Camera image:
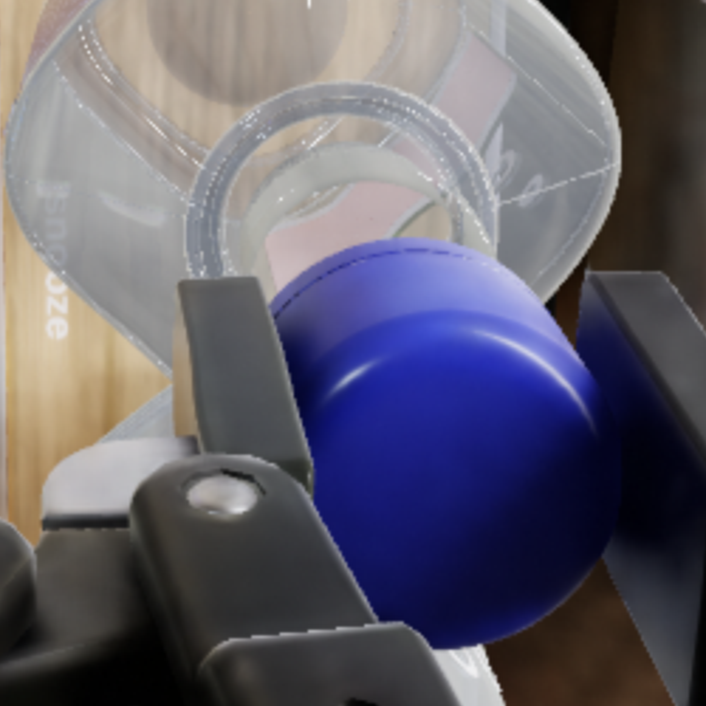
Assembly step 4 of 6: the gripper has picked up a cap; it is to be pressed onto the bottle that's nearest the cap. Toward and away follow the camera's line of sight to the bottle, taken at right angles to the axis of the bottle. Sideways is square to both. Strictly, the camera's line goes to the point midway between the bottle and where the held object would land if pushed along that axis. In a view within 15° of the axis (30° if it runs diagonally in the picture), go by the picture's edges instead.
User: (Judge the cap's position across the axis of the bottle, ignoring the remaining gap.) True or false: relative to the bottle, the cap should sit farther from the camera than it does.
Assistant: False
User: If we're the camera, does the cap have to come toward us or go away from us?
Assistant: toward us
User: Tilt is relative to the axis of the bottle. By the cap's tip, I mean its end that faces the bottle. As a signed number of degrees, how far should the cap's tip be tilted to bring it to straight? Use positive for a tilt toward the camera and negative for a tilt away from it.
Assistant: -2°
